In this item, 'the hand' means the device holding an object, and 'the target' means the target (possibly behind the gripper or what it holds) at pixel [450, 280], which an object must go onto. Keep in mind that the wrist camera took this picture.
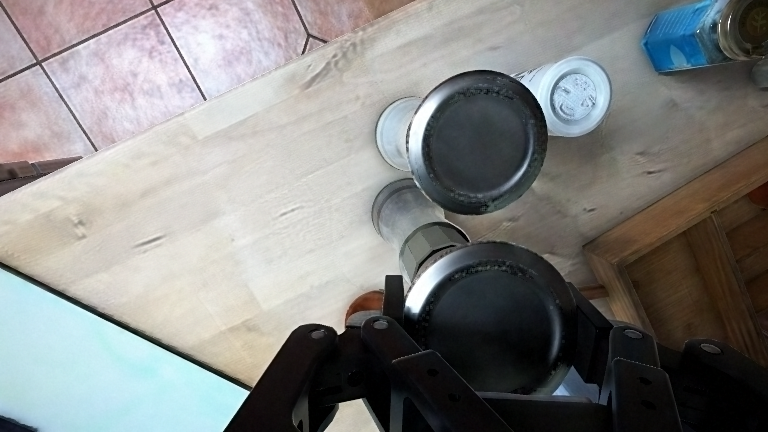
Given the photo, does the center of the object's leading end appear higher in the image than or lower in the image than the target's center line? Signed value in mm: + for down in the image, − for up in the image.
0.7
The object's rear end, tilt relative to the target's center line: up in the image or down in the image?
up
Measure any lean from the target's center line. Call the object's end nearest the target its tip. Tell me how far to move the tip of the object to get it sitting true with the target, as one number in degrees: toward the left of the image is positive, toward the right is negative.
6°
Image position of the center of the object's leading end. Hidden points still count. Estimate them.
[459, 294]
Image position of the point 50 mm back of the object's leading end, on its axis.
[484, 324]
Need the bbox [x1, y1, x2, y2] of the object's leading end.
[411, 246, 508, 343]
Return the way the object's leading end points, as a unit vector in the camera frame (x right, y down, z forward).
[0.01, -0.03, 1.00]
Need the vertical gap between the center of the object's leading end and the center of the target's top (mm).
17.2 mm
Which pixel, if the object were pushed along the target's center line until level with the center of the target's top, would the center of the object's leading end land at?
[451, 281]
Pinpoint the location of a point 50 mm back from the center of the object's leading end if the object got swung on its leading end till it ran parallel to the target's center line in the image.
[496, 349]
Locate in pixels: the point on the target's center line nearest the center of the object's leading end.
[459, 293]
